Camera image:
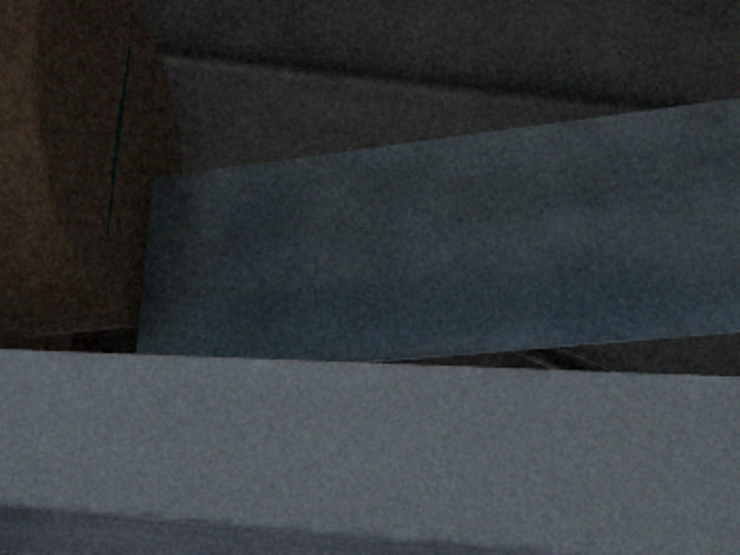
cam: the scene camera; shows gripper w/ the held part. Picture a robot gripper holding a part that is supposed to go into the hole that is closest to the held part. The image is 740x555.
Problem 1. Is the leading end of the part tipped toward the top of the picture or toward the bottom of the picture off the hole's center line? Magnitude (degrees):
0.8 degrees up
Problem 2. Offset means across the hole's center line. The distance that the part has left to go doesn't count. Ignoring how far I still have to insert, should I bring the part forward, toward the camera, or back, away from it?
I should bring it forward.
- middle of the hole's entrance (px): (118, 134)
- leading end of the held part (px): (144, 274)
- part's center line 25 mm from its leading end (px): (257, 262)
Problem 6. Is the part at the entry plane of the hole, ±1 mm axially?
yes
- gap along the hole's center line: 0 mm
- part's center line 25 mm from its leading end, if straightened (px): (256, 260)
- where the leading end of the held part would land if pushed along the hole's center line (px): (142, 274)
